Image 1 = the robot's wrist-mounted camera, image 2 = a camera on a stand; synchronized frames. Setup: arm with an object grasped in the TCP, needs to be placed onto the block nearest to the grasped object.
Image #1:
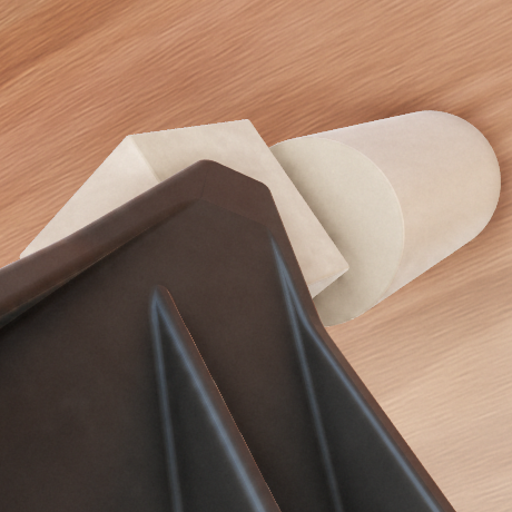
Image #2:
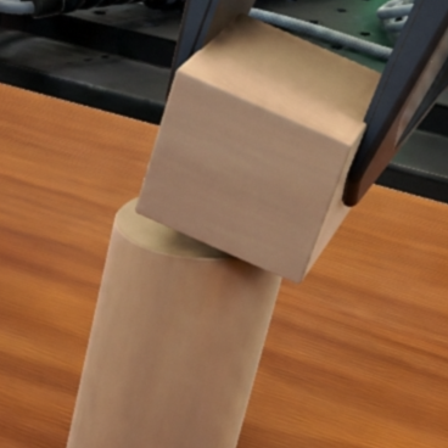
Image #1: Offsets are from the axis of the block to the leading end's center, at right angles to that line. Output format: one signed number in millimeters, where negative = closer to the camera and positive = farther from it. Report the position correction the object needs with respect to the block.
-10.1
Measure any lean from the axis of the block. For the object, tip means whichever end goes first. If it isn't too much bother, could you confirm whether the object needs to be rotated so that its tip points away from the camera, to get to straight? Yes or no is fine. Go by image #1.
Yes
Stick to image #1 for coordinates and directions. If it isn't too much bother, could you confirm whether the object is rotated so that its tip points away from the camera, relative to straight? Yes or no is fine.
No
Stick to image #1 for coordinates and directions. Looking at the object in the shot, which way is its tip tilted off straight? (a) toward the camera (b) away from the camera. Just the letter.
a
